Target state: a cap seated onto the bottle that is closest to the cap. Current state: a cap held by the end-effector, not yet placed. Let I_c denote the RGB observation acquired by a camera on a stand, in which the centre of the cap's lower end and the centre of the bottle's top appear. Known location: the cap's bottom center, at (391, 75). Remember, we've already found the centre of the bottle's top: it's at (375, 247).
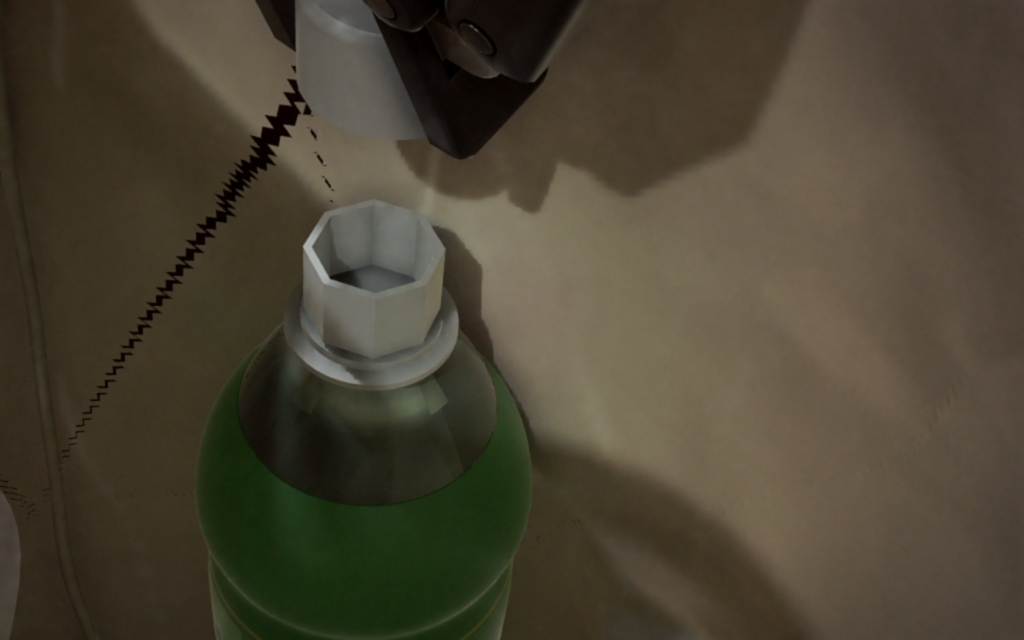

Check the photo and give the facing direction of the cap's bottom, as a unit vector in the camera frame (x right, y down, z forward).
[-0.10, 0.65, 0.75]
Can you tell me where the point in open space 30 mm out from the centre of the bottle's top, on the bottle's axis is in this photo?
(381, 115)
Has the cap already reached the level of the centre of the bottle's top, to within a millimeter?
no
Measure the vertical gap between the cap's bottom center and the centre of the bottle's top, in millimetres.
35
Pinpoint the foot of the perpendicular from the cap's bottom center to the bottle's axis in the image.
(382, 91)
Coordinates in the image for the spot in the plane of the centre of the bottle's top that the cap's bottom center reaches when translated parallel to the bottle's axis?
(383, 231)
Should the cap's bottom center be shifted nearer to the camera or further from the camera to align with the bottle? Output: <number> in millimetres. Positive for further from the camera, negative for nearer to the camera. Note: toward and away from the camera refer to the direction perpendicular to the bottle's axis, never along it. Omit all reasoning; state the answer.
-4
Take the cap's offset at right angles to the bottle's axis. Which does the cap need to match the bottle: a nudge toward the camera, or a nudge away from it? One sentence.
It needs a nudge toward the camera.
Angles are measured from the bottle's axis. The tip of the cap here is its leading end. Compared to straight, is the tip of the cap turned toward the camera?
No
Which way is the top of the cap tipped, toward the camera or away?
toward
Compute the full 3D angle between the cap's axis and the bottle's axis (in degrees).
1.5
